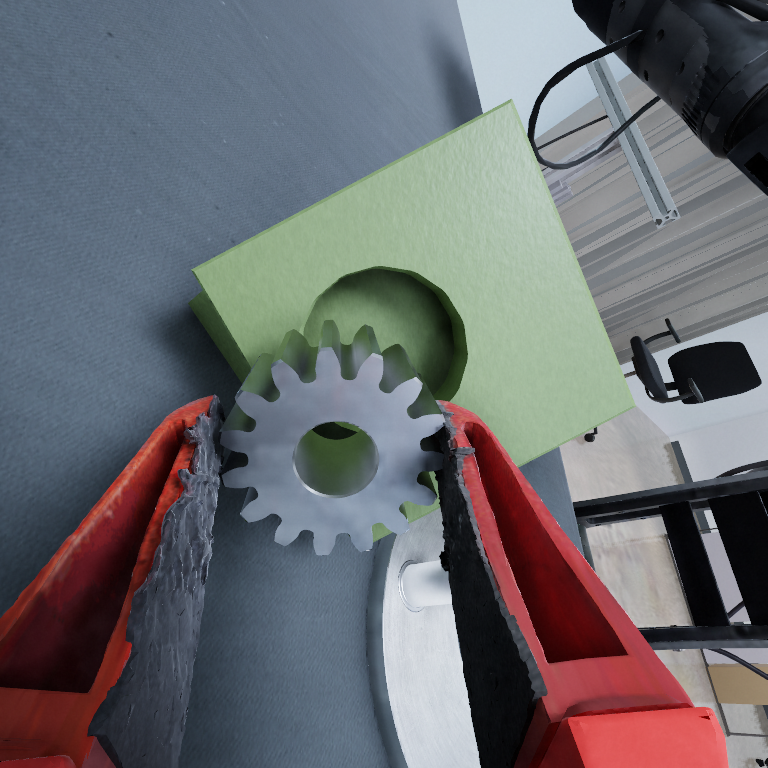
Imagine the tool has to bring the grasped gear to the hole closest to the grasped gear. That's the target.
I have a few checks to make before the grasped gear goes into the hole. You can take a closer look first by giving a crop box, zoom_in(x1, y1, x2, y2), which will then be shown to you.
zoom_in(190, 210, 580, 600)
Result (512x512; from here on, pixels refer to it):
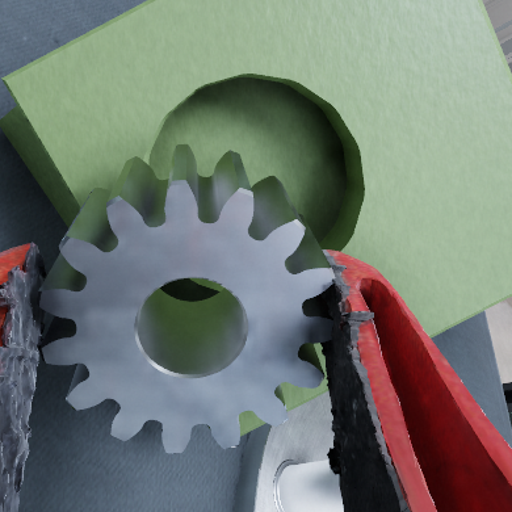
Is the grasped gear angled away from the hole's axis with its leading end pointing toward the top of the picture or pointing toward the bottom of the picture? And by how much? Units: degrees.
up, 7.2°
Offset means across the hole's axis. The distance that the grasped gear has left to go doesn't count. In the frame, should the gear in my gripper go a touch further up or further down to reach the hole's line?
up
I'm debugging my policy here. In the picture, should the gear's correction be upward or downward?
Upward
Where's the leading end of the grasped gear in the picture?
(192, 261)
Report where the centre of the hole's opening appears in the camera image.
(254, 189)
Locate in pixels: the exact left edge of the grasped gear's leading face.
(70, 264)
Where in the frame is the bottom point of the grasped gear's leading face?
(194, 366)
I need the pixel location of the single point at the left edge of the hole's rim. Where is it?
(140, 190)
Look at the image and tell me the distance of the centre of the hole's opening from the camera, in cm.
12.1 cm
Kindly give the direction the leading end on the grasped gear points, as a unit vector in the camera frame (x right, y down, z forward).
[-0.09, -0.32, 0.94]
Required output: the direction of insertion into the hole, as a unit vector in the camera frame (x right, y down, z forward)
[-0.08, -0.20, 0.98]
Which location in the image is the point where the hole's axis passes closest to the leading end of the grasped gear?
(259, 198)
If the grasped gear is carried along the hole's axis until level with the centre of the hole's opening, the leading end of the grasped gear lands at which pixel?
(193, 247)
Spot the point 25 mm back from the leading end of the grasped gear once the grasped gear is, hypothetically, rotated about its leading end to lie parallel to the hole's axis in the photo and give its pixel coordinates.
(189, 306)
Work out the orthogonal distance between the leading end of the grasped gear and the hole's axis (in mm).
16.5 mm
